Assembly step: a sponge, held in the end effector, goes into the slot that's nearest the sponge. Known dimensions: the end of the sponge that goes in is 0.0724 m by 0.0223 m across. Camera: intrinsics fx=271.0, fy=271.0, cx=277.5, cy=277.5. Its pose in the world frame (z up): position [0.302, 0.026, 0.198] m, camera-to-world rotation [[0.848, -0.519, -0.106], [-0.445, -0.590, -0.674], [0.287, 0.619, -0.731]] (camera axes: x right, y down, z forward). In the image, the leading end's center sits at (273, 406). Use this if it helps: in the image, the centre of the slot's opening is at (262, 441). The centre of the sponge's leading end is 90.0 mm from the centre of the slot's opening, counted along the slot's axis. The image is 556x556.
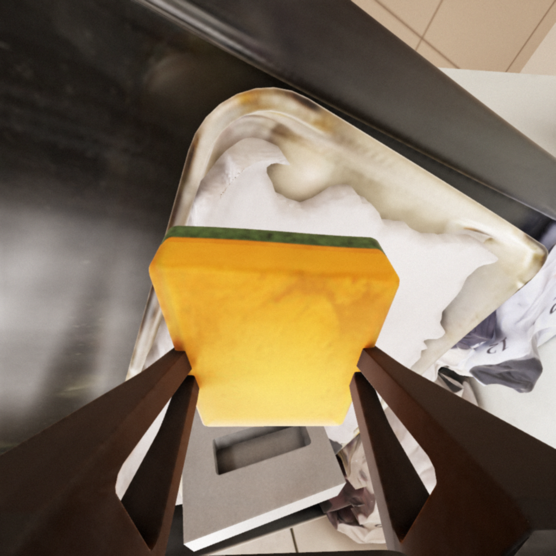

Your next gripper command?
Roll the sponge 15° counterclockwise, as seen from its back end. Move the sponge 7.2 mm left and 13.9 mm away from the camera. Then slide it straight in.

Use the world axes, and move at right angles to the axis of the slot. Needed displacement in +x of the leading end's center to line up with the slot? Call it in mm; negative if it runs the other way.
-2.9

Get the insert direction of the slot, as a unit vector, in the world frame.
[-0.49, -0.87, 0.00]

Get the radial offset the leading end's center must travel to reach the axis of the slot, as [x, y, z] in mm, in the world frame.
[-2.9, 1.7, -15.3]

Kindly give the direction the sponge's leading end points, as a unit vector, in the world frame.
[-0.49, -0.87, -0.02]

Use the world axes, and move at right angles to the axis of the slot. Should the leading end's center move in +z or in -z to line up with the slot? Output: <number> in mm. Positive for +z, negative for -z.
-15.3
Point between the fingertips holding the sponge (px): (274, 343)
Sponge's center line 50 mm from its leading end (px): (275, 353)
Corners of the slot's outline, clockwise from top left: (211, 439), (301, 412), (312, 444), (215, 476)
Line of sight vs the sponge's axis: 24°
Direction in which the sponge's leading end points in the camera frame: [-0.03, 0.76, 0.65]
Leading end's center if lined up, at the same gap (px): (260, 382)
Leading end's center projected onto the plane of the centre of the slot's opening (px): (271, 461)
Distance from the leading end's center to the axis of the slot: 15.6 mm
